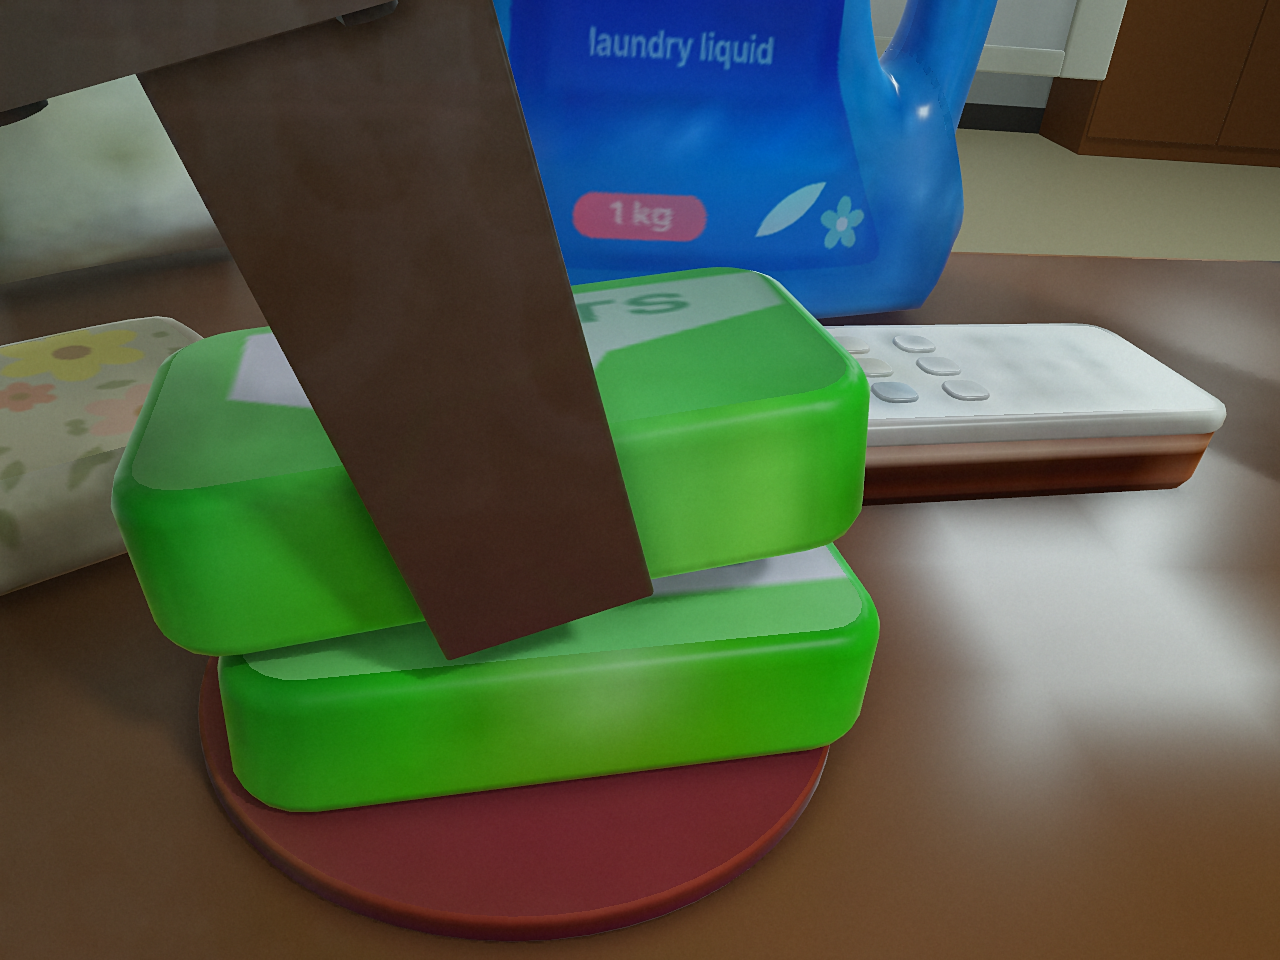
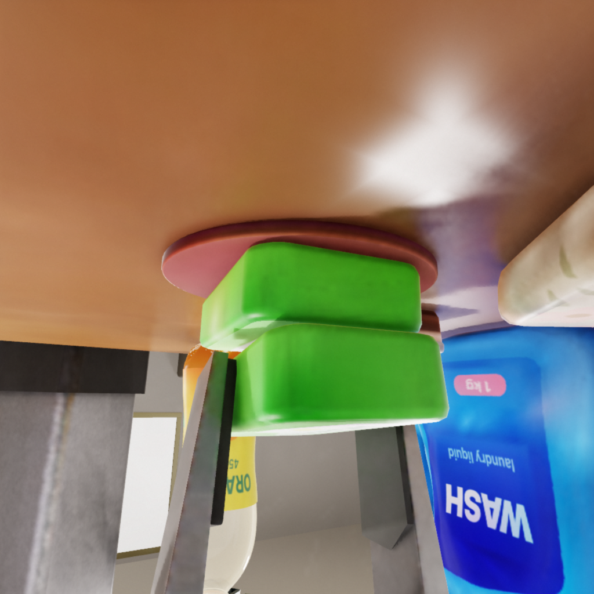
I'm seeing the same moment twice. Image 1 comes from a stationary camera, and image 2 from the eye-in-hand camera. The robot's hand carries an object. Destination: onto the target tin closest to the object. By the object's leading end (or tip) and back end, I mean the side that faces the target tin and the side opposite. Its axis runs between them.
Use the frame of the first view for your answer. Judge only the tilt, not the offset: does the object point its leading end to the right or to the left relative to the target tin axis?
right
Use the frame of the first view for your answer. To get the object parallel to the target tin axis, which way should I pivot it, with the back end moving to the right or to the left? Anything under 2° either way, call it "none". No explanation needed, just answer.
right
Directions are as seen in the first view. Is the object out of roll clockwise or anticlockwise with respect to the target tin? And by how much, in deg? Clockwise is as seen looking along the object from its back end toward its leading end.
1° clockwise
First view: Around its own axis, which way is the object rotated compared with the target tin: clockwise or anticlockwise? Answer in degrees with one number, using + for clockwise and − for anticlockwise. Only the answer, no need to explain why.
1
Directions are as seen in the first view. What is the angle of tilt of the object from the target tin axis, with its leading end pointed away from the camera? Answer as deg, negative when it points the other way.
1
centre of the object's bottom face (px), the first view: (514, 502)
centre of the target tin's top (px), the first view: (551, 545)
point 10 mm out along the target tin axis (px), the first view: (554, 484)
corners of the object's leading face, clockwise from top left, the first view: (208, 467), (758, 382), (881, 544), (153, 678)
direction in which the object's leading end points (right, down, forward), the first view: [0.05, 0.85, 0.52]
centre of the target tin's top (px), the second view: (291, 343)
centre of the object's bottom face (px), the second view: (301, 361)
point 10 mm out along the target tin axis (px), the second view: (290, 372)
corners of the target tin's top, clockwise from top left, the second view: (196, 349), (252, 315), (435, 333), (310, 356)
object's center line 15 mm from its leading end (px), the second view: (302, 408)
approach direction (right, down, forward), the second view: [0.03, -0.97, 0.24]
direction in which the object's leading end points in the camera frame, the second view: [-0.03, -0.94, 0.35]
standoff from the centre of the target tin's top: 6.5 mm
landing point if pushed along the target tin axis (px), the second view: (301, 342)
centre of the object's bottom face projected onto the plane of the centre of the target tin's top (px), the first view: (513, 541)
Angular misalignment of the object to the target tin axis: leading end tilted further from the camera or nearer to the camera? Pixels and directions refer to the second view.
further
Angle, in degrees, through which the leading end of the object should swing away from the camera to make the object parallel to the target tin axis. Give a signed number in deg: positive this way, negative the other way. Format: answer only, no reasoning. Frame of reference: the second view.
-7
